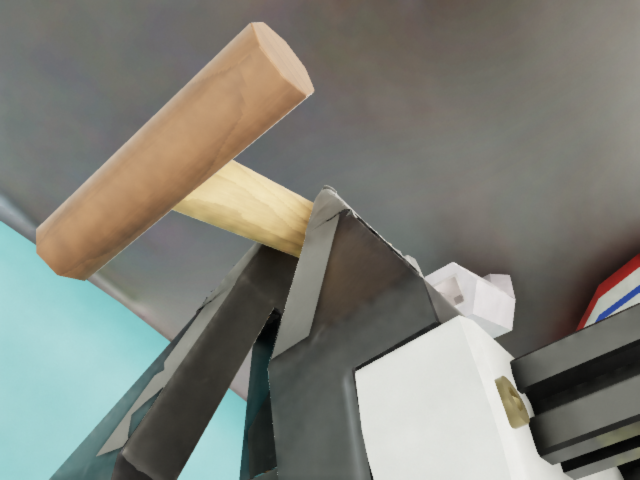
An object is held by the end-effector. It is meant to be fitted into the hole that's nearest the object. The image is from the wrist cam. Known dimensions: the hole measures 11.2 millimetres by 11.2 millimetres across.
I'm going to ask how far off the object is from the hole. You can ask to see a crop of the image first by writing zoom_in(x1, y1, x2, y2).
zoom_in(360, 230, 510, 380)
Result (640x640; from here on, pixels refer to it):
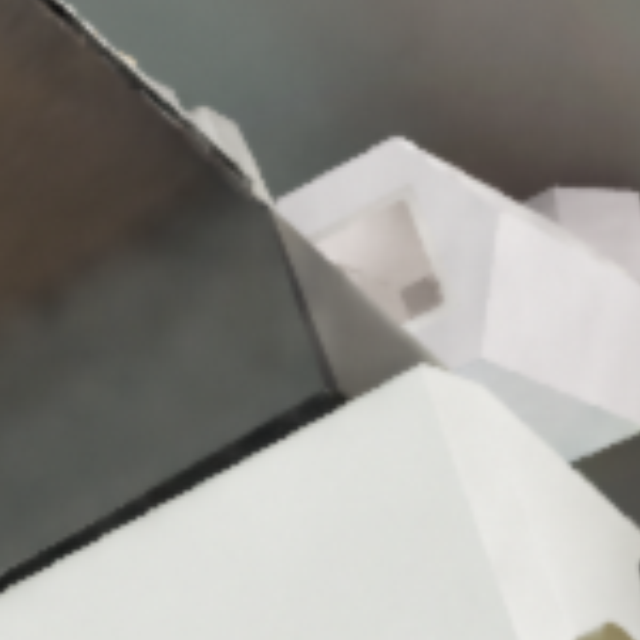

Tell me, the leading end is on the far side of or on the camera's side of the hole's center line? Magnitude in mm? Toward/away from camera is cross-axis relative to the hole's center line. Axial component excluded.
Camera's side, 4 mm

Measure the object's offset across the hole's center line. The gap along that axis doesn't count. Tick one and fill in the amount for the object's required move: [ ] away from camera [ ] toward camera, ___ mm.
Away from camera, 4 mm
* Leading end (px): x=227, y=211
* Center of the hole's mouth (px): x=374, y=275
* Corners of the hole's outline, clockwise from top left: x=306, y=249, x=404, y=197, x=446, y=302, x=344, y=352
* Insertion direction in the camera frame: [0.65, 0.28, 0.71]
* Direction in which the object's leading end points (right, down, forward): [0.58, 0.26, 0.77]
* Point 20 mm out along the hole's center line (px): x=267, y=227
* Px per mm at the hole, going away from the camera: 9.5
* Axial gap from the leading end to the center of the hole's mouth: 33 mm
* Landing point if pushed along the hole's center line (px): x=410, y=293
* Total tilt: 5 degrees
